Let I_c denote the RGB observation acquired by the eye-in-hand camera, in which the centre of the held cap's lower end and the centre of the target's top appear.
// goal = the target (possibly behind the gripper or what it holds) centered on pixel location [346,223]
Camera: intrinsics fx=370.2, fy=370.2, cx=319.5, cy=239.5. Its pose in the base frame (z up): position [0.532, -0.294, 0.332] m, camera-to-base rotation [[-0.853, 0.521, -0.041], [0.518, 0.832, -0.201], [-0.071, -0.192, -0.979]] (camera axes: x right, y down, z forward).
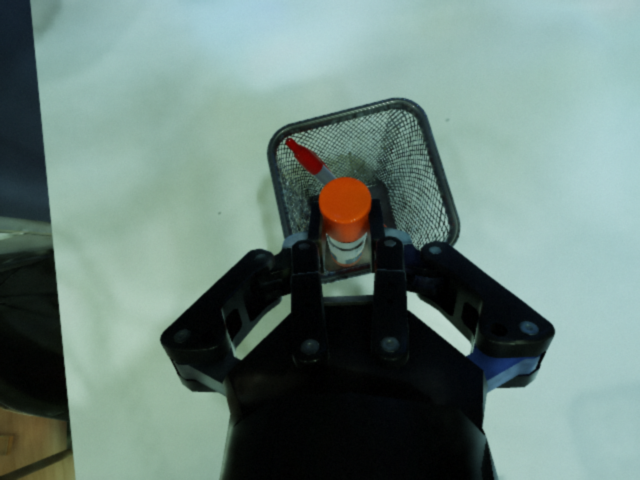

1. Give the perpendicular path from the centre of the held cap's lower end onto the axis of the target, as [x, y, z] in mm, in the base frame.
[-0.4, -0.3, 0.0]
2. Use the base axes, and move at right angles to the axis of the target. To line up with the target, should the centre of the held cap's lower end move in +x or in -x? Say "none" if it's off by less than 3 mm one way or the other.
none
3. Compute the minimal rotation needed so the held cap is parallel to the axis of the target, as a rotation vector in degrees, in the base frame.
[-10, 5, 0]
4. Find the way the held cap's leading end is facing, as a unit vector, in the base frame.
[0.08, 0.18, -0.98]
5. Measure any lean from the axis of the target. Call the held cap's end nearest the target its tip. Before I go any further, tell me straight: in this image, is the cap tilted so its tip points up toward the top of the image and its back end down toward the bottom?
No
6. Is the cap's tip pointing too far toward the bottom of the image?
Yes
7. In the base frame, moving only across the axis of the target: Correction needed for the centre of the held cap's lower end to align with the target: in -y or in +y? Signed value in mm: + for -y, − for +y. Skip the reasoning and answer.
0.3
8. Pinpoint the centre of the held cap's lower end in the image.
[346, 220]
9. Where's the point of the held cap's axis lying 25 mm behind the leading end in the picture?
[344, 199]
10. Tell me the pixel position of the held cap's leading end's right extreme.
[370, 219]
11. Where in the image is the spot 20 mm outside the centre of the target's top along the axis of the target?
[346, 214]
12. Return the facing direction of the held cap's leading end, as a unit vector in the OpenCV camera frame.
[0.09, 0.38, 0.92]
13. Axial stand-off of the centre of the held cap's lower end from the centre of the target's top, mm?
Hard to tell when looking along the axis: roughly 0 to 21 mm. A side view would settle it.
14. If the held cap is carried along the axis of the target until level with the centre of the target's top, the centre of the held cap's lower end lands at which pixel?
[346, 224]
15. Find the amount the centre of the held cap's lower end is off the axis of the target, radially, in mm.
0.5 mm
